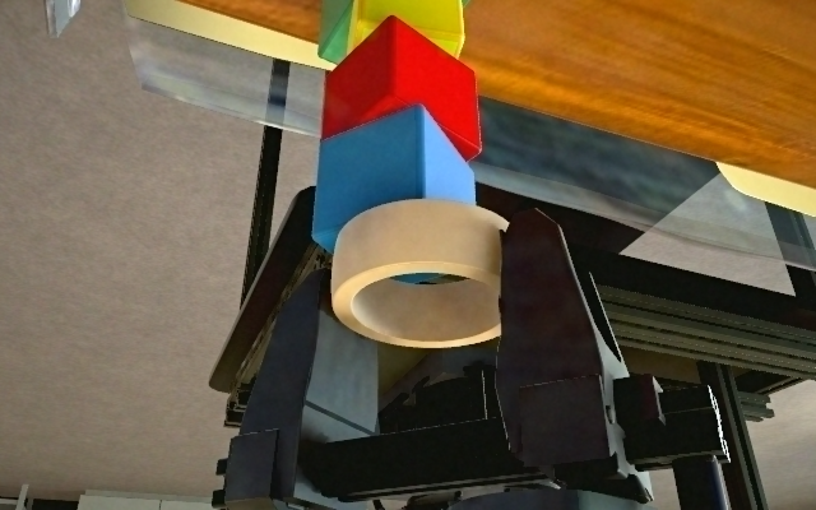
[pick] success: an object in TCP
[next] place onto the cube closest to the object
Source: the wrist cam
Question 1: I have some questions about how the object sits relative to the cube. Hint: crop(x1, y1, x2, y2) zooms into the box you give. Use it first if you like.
crop(220, 30, 600, 410)
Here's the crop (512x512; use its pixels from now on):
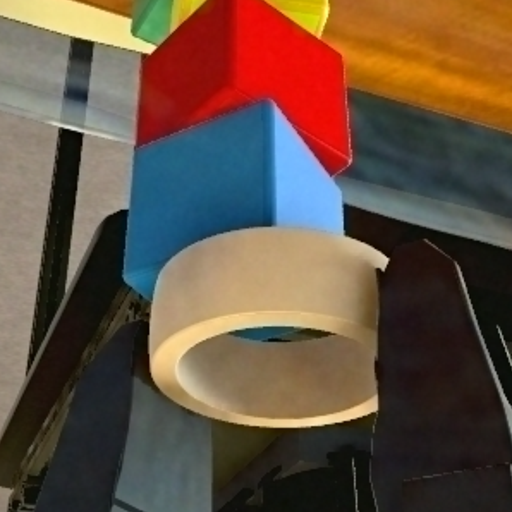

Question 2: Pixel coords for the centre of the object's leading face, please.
(280, 295)

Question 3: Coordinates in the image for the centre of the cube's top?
(239, 301)

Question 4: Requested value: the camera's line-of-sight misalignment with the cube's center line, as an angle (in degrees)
59

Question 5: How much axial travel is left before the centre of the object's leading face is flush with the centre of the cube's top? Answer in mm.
2.7 mm

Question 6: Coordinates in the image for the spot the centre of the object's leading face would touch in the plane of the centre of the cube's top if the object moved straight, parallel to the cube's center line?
(280, 281)

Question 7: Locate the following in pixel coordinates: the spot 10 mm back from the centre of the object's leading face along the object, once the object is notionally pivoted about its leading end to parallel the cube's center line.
(282, 349)

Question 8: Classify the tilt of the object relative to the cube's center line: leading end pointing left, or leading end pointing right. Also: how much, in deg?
1° right

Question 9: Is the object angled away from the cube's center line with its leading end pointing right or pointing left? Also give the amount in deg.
1° right

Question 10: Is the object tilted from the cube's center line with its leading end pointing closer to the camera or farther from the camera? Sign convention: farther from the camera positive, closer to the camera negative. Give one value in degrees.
0

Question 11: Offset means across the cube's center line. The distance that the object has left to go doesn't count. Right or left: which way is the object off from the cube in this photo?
It's off to the right.

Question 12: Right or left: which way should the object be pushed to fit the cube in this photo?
It should be pushed to the left.

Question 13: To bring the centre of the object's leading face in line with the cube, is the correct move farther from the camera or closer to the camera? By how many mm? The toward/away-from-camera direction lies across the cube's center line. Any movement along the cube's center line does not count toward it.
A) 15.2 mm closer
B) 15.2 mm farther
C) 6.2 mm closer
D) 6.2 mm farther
D

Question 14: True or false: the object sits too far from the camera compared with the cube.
False
